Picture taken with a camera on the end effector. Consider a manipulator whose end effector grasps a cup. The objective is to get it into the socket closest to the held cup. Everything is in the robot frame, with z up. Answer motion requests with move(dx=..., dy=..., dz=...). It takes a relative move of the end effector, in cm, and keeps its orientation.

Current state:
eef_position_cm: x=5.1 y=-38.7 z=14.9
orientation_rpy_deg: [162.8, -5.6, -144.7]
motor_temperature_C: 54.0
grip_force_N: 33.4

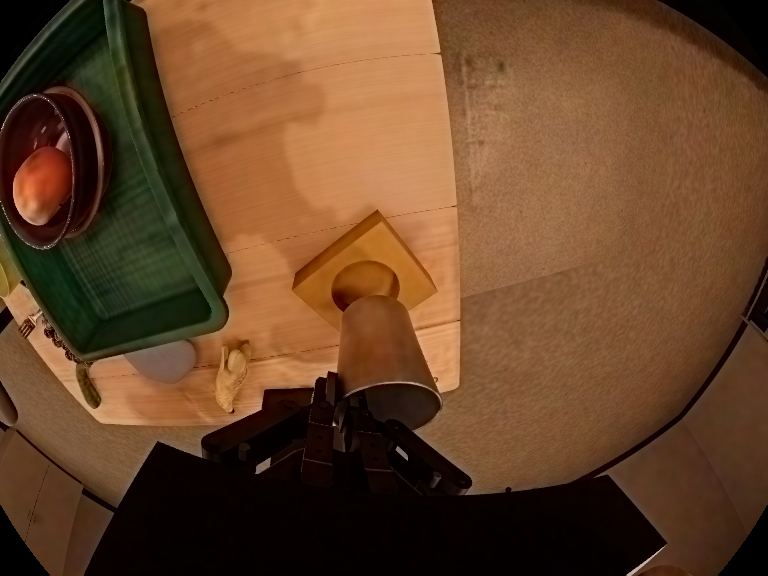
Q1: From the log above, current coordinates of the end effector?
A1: x=5.1 y=-38.7 z=14.9
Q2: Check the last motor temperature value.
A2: 54.0 C
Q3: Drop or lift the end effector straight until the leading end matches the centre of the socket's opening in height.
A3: move(dx=0.0, dy=0.0, dz=-3.7)
